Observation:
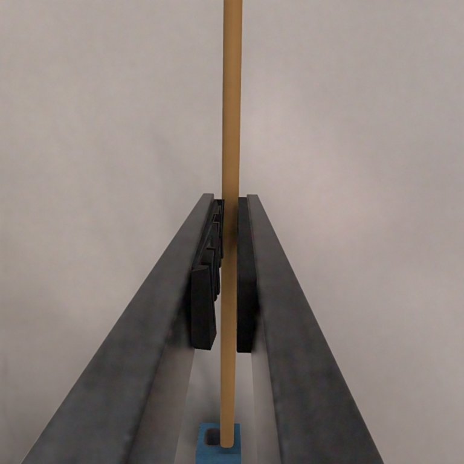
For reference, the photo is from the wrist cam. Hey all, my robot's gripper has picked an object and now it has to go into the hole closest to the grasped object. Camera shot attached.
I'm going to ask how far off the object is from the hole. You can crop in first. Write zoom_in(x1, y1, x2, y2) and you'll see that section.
zoom_in(180, 364, 280, 464)
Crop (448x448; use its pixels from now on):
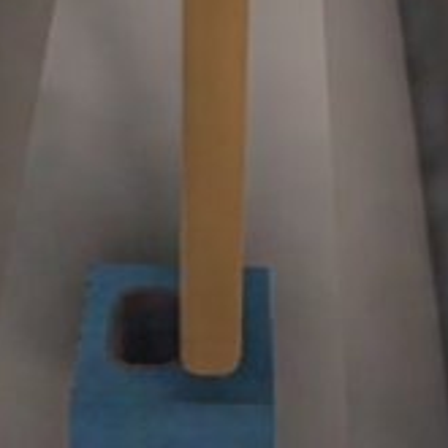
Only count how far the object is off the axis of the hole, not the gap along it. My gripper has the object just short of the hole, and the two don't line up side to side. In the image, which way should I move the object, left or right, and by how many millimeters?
Left, 7 mm
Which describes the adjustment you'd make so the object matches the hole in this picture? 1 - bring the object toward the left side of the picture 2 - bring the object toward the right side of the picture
1
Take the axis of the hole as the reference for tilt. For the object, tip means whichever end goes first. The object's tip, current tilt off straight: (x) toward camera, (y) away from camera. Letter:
y
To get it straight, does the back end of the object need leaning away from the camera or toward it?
Away from the camera
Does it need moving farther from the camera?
Yes.
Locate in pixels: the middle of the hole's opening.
(149, 327)
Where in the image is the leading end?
(210, 345)
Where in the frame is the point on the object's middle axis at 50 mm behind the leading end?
(215, 12)
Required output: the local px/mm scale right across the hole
8.2
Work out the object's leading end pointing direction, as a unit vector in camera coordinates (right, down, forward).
[-0.02, 0.96, 0.29]
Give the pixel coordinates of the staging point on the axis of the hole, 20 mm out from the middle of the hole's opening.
(149, 183)
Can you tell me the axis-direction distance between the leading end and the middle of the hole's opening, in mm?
4 mm
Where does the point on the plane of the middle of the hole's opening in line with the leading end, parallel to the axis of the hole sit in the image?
(210, 371)
